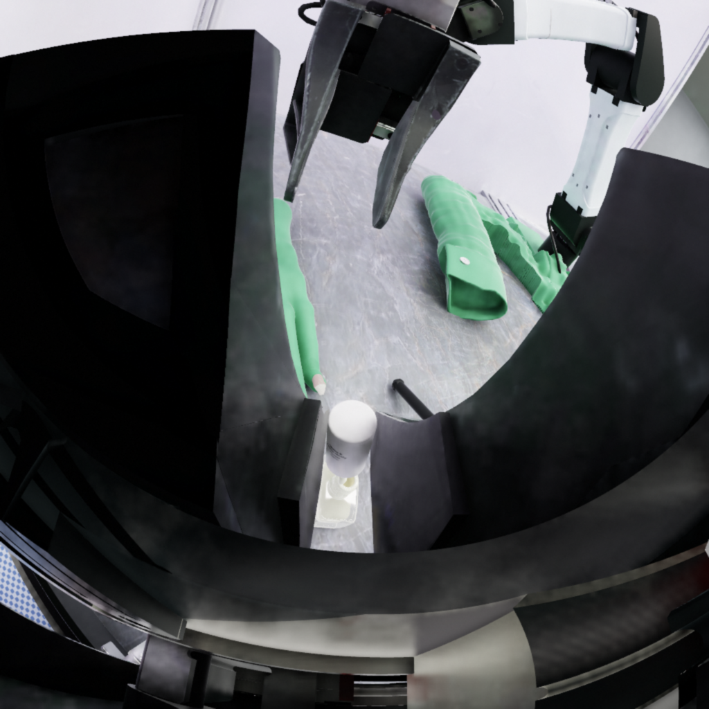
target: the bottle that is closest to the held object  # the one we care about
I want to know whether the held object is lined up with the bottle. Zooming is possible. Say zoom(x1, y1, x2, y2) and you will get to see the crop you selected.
zoom(300, 440, 400, 540)
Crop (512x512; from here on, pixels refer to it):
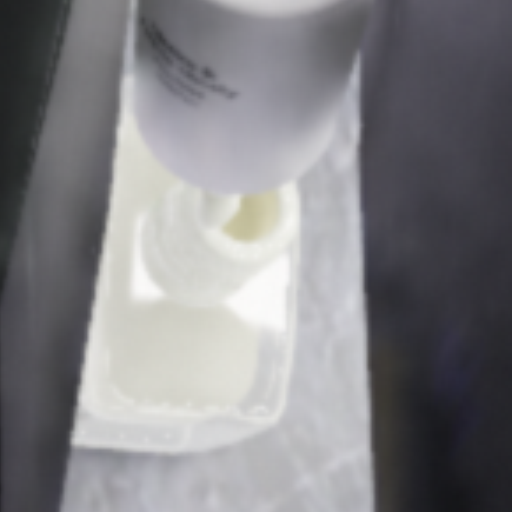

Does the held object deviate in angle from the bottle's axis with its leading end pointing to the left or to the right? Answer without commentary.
right

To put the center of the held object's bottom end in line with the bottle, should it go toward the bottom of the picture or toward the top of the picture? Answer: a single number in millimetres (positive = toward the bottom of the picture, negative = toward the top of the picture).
-2.2

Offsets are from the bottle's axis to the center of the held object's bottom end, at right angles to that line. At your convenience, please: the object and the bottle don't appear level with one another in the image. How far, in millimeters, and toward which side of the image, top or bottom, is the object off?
Toward the bottom, 2.2 mm

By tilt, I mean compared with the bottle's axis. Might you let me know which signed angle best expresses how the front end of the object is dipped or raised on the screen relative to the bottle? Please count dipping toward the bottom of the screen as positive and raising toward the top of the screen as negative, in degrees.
+2°

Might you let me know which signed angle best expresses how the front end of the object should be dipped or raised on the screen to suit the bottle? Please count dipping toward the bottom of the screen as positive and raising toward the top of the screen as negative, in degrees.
-2°

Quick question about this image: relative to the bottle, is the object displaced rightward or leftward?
It's displaced leftward.
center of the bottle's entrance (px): [246, 205]
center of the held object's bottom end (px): [215, 218]
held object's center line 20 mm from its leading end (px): [229, 135]
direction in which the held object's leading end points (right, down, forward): [-0.09, 0.65, 0.76]
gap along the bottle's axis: 1.7 mm
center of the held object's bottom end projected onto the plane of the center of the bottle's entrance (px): [209, 223]
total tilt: 16°
